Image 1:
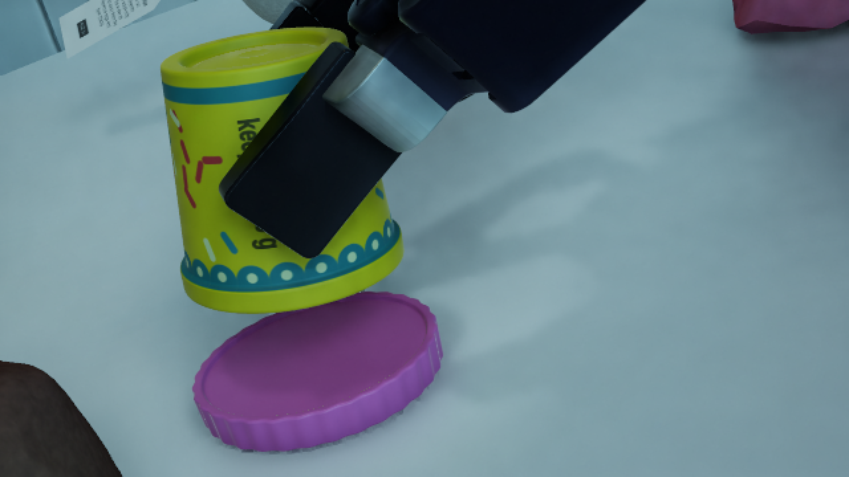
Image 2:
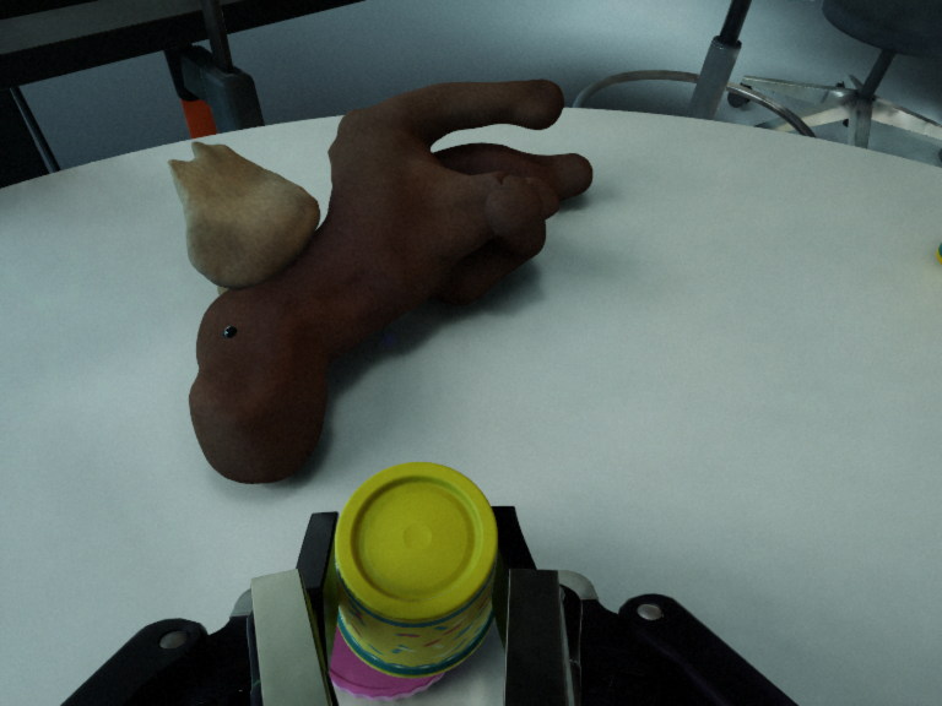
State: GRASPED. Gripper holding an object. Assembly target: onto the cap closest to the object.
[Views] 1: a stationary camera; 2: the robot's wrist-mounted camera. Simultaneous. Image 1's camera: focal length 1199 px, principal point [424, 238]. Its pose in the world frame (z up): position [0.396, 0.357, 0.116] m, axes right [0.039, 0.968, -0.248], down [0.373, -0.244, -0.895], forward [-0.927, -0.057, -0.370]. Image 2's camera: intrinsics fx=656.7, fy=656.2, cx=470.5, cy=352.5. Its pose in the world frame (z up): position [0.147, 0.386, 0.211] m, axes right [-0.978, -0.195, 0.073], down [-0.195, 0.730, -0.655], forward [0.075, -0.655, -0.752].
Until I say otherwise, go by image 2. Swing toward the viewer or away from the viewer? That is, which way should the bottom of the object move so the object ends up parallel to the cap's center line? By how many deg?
toward, 6.6°

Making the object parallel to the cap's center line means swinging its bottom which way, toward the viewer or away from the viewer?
toward

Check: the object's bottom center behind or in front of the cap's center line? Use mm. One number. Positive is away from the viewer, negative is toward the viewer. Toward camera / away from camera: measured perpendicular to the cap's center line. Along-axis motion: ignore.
-3

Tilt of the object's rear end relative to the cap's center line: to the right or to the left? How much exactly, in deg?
left, 0.7°

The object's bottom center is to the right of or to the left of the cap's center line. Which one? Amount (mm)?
right, 9 mm

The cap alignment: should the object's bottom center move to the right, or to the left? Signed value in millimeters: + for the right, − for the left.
-9
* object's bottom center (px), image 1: [294, 267]
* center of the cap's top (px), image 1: [315, 355]
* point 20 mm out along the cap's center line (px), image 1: [287, 270]
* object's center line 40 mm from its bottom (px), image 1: [259, 82]
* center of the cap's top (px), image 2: [387, 603]
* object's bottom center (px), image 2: [416, 589]
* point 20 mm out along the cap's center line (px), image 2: [386, 578]
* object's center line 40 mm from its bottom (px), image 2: [417, 544]
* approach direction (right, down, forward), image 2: [-0.07, 0.66, 0.75]
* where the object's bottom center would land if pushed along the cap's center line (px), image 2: [416, 610]
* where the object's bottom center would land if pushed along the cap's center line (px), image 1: [317, 335]
